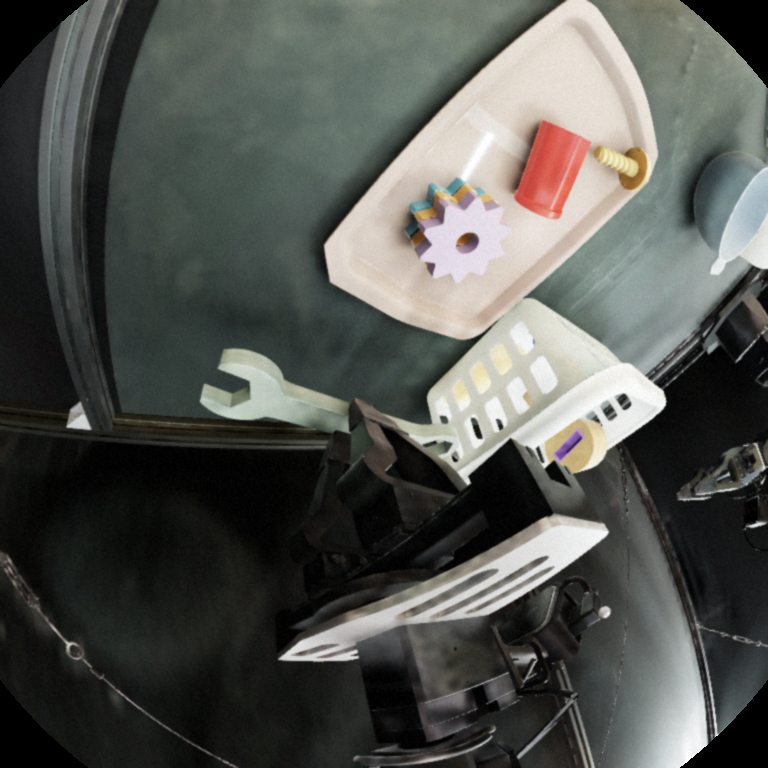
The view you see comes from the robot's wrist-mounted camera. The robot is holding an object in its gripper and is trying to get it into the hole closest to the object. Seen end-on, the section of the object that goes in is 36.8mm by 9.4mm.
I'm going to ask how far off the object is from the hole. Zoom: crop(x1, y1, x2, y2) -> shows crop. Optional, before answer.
crop(290, 180, 680, 570)
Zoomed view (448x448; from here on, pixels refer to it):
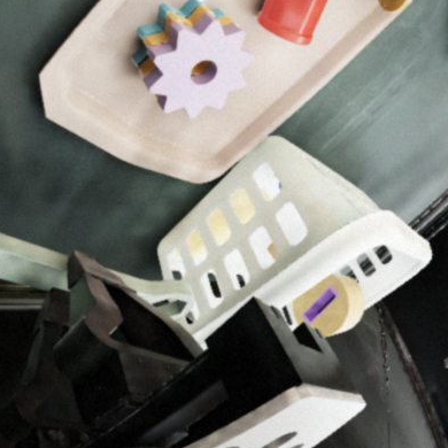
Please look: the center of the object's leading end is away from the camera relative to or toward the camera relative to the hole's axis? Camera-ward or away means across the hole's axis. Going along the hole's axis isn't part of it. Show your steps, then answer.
Leading end at [182, 308], hole at [320, 305]
Gap along the axis ≈ 204.0 mm
Pushed straight in, it lands at [316, 301]
Its miss has a component of 3.5 px away from the camera
Scale that way ≈ 0.87 px/mm
Offset = 3.5 / 0.87 = 4.0 mm
Final answer: away
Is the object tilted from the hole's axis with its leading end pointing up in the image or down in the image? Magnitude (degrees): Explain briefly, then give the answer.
Leading end at [182, 308]
50 mm back along its center line: [121, 291]
If it were straight, that would be at [117, 309]
The difference has a component of 17.5 px up in the image
At about 1.88 px/mm, that's 17.5 / 1.88 = 9.3 mm
Its back end leans asin(9.3 / 50) = 11° that way, so its leading end points down in the image
Final answer: down, 11°
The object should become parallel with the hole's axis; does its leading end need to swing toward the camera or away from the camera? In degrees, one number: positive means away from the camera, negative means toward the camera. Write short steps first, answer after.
Leading end at [182, 308]
50 mm back along its center line: [121, 291]
If it were straight, that would be at [117, 309]
The difference has a component of 2.6 px toward the camera
At about 1.15 px/mm, that's 2.6 / 1.15 = 2.3 mm
Its back end leans asin(2.3 / 50) = 3° that way, so its leading end points away from the camera
Final answer: -3
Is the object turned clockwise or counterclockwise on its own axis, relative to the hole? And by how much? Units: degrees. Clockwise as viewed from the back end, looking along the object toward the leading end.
clockwise, 13°
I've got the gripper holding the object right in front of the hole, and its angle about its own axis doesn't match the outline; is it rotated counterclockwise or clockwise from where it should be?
It's rotated 13° clockwise from where it should be.
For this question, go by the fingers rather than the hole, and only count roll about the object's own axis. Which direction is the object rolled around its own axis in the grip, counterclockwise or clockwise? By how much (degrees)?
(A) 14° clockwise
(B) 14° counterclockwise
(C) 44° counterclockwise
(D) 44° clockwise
A
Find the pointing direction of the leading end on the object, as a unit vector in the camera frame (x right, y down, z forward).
[0.77, 0.30, 0.56]
